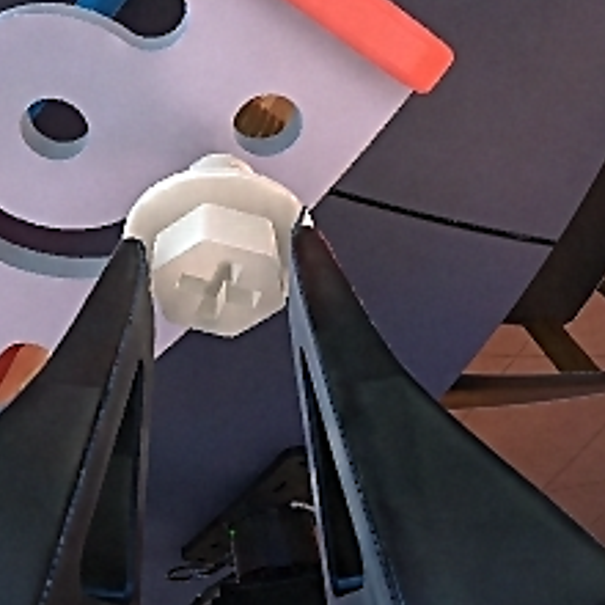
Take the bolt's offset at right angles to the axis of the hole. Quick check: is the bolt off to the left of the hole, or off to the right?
It's off to the left.
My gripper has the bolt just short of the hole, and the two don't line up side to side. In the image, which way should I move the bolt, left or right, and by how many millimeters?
Right, 13 mm
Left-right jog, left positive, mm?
-13 mm
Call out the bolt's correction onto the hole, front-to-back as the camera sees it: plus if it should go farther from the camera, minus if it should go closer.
-5 mm
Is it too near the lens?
No
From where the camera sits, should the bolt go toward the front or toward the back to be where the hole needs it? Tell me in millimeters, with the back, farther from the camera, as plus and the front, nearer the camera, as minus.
-5 mm
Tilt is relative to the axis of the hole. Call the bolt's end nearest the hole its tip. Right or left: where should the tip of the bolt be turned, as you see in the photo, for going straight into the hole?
left
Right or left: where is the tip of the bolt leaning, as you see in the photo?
right
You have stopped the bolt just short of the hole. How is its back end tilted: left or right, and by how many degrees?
Left, 5°
